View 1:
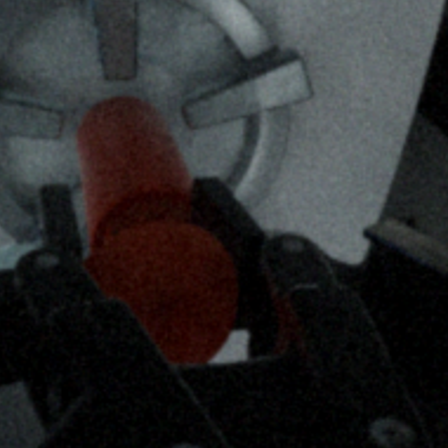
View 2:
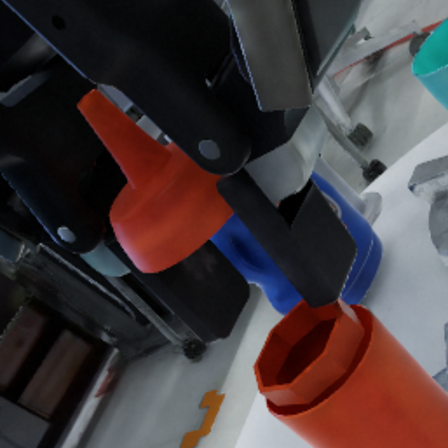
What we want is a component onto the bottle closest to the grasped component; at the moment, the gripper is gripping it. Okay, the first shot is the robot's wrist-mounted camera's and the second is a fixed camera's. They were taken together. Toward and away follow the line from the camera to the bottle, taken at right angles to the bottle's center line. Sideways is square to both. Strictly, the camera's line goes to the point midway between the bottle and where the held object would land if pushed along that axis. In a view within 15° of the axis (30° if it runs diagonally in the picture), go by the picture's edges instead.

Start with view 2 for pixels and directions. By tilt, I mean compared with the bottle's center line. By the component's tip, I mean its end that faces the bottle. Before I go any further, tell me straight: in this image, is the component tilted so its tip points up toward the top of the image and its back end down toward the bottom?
No

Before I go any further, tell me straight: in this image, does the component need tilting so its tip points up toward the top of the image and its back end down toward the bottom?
Yes

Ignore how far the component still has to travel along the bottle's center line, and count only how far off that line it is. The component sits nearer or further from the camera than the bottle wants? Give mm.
Further, 13.6 mm.

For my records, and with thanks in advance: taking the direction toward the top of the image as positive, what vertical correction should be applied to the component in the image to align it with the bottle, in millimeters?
-7.5 mm

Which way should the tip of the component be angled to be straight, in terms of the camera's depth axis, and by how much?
Toward the camera, 4°

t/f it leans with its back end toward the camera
true
